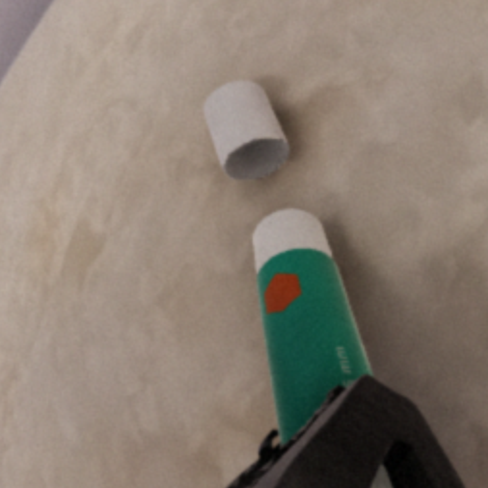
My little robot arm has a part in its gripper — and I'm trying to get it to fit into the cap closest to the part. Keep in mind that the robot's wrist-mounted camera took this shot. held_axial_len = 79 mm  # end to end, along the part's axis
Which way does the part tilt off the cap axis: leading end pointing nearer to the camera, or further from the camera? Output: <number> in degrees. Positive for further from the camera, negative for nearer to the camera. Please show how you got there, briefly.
If it were straight, the part would be seen about 65° from end-on
It's seen about 40° from end-on
Its rear end leans 65 - 40 = 25° nearer to the camera, so its leading end points further from the camera
Answer: 25
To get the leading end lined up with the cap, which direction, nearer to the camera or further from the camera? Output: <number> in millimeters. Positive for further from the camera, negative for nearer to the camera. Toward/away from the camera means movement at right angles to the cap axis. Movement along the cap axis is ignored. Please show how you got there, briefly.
Leading end at (288,236), cap at (256,159)
Gap along the axis ≈ 23.8 mm
Pushed straight in, it lands at (258,163)
Its miss has a component of 3.6 px further from the camera
Scale that way ≈ 2.0 px/mm
Offset = 3.6 / 2.0 = 1.8 mm
Answer: -1.8
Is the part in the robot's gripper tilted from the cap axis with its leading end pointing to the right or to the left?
Right
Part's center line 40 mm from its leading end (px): (316,360)
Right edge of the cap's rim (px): (288,147)
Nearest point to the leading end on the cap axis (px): (286,233)
